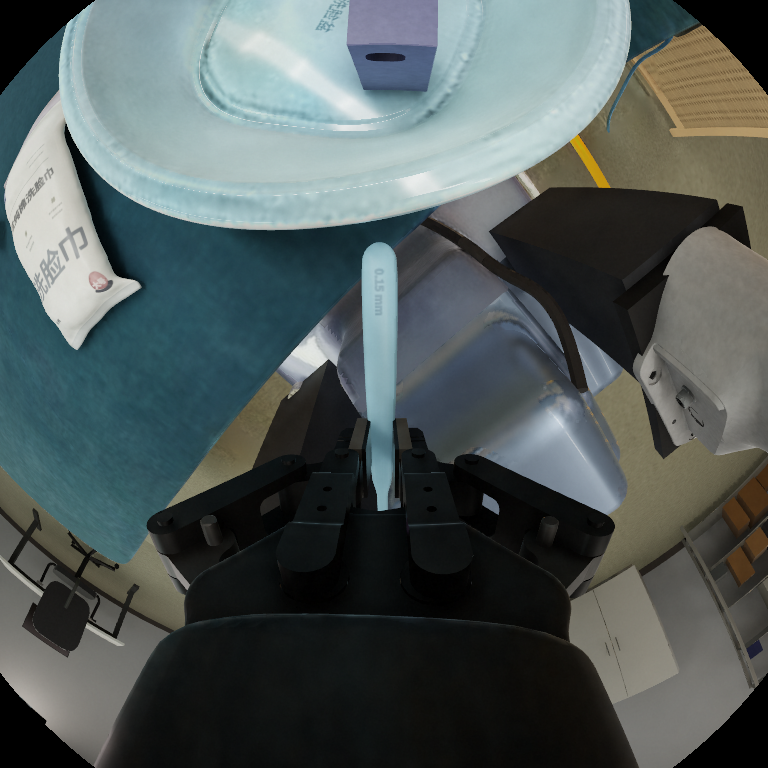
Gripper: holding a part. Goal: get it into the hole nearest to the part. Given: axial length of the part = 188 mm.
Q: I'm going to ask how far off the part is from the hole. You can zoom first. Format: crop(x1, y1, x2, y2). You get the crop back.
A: crop(100, 0, 510, 410)
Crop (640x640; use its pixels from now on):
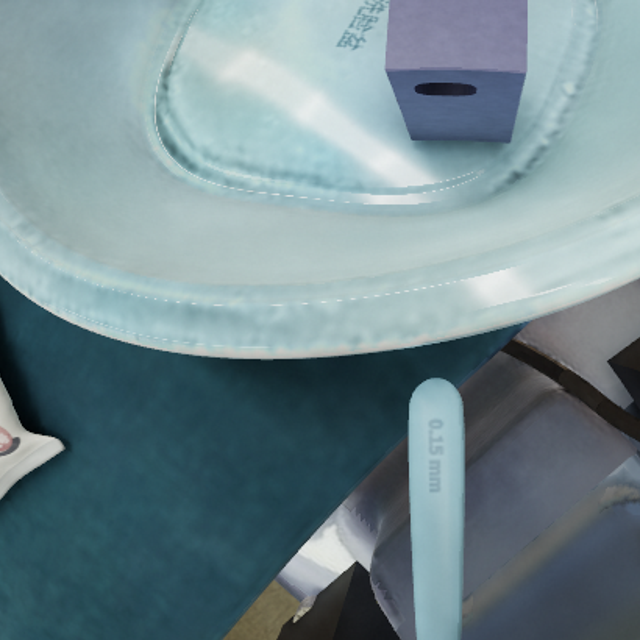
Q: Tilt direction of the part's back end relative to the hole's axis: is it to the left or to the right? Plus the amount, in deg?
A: 1° right
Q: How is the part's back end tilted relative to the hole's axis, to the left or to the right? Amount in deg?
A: 1° right
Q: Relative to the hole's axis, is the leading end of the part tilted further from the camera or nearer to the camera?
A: further
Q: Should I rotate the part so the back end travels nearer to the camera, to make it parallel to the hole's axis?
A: no
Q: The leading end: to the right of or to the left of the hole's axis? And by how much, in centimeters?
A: 0.03 cm right
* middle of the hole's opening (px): x=445, y=89
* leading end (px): x=436, y=378
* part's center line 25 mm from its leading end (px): x=435, y=467
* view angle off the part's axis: 82°
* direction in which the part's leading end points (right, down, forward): [0.02, -0.96, -0.28]
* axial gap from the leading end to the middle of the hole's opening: 8.65 cm
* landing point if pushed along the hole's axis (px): x=446, y=86
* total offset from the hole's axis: 0.20 cm
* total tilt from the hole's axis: 14°
